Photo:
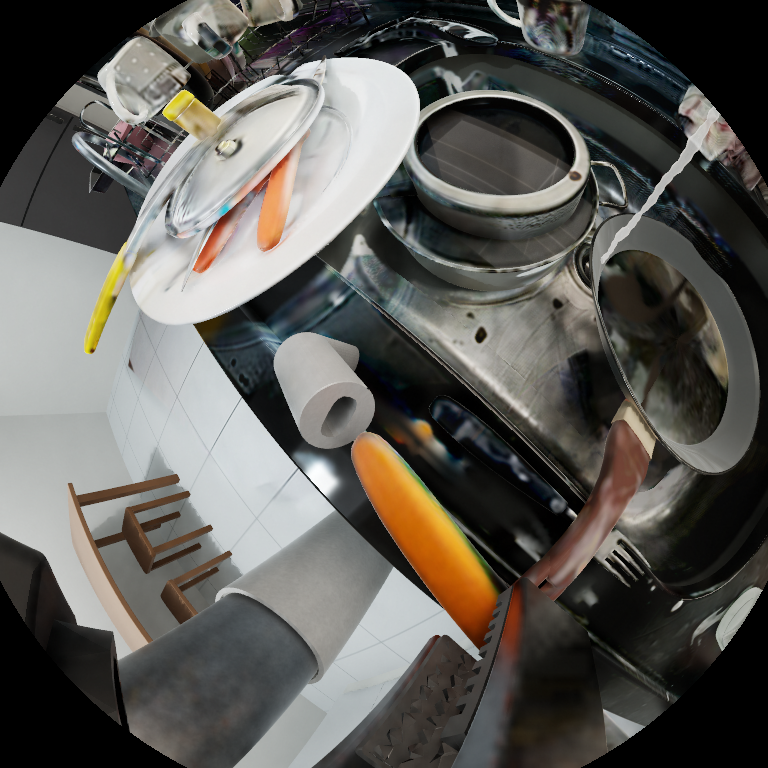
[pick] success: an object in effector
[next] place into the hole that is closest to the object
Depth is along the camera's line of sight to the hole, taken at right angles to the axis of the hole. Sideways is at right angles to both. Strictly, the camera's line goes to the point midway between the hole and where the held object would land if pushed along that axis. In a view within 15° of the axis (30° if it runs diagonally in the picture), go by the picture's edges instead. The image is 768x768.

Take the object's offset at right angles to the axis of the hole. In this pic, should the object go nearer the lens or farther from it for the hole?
Nearer

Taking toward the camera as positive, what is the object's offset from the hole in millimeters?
-5.6 mm

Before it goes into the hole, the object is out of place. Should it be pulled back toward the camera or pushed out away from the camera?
Pulled back

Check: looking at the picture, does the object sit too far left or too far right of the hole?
Too far right

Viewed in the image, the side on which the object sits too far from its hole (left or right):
Right
